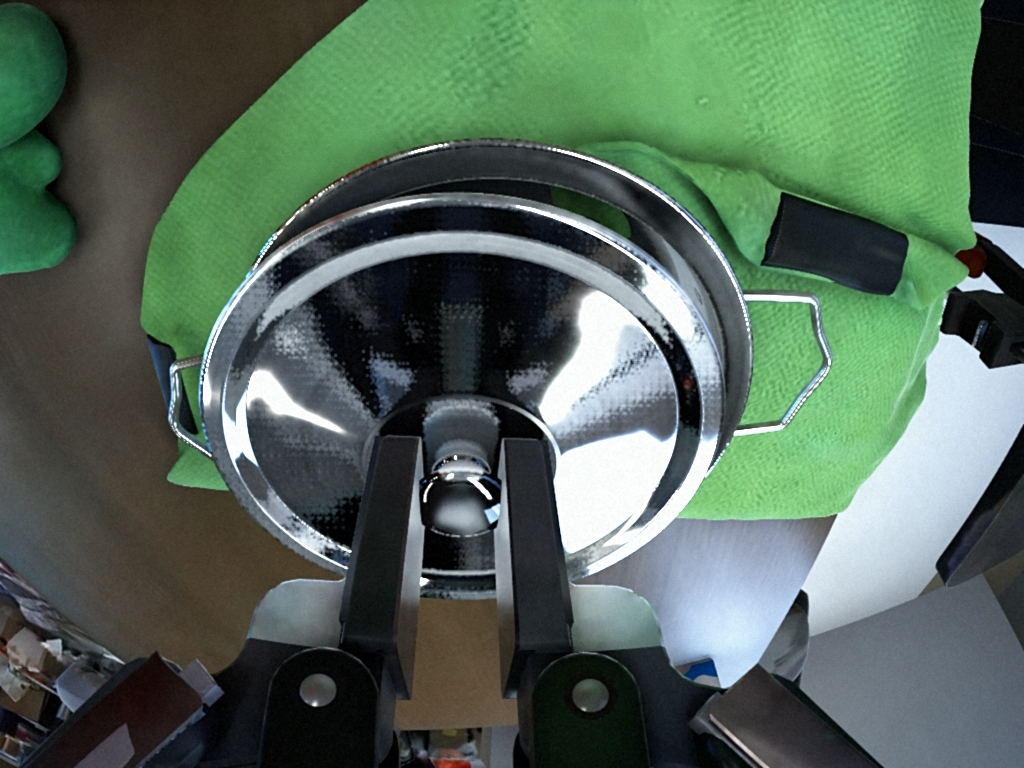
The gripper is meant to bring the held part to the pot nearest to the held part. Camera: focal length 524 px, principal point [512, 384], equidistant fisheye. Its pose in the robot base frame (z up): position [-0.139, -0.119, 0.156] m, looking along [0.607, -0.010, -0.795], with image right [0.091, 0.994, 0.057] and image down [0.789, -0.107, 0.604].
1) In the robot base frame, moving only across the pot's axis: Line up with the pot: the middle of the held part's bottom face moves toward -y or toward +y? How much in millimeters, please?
6 mm +y
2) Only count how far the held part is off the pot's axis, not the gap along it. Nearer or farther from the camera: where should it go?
nearer
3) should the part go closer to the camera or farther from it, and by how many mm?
closer to the camera, 5 mm
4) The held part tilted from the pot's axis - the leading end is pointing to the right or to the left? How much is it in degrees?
0.3° left
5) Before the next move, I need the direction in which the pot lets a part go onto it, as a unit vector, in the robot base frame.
[0.00, 0.00, -1.00]
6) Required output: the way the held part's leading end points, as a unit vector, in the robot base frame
[-0.01, 0.00, -1.00]
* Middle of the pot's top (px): [493, 424]
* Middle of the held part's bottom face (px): [461, 457]
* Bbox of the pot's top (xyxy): [225, 138, 754, 572]
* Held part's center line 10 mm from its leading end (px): [461, 499]
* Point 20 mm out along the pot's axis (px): [497, 510]
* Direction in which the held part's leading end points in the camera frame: [-0.06, -0.61, 0.79]
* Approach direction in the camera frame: [-0.06, -0.60, 0.79]
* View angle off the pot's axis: 41.6°
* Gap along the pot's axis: 4 mm
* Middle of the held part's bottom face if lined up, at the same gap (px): [493, 438]
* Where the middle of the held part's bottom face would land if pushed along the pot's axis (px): [461, 443]
